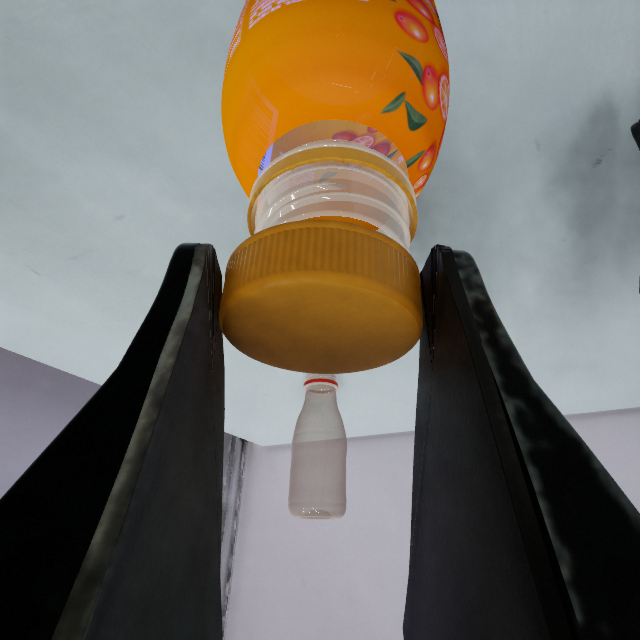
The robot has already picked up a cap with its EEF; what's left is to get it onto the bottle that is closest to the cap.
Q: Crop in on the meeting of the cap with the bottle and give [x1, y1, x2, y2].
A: [160, 120, 470, 430]
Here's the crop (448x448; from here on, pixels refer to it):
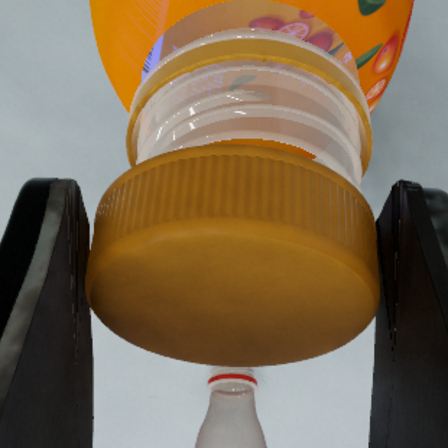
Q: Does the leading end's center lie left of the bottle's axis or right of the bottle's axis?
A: left
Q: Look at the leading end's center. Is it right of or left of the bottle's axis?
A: left
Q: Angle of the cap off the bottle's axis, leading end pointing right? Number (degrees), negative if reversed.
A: 1
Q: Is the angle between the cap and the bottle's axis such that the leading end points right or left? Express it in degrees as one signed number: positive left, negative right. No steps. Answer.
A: -1
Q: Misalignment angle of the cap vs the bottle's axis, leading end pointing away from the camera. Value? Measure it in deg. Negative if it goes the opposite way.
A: -1
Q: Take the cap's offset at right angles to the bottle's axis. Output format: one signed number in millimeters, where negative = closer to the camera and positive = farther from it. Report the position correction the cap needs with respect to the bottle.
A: 2
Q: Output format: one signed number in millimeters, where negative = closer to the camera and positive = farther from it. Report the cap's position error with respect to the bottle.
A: -2
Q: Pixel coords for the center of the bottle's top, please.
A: (247, 213)
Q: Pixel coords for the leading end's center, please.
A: (234, 242)
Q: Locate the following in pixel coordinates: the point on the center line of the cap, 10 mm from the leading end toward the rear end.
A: (231, 303)
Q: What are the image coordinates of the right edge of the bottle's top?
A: (356, 214)
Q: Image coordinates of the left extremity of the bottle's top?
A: (138, 211)
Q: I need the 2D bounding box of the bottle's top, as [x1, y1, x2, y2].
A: [138, 131, 356, 271]
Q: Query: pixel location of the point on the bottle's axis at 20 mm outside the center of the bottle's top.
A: (246, 329)
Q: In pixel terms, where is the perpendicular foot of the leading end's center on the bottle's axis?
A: (247, 251)
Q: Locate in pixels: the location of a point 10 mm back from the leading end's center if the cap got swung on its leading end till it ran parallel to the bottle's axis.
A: (233, 302)
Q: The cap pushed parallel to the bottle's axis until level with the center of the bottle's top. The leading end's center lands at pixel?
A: (235, 203)
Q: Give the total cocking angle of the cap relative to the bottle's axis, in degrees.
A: 1°
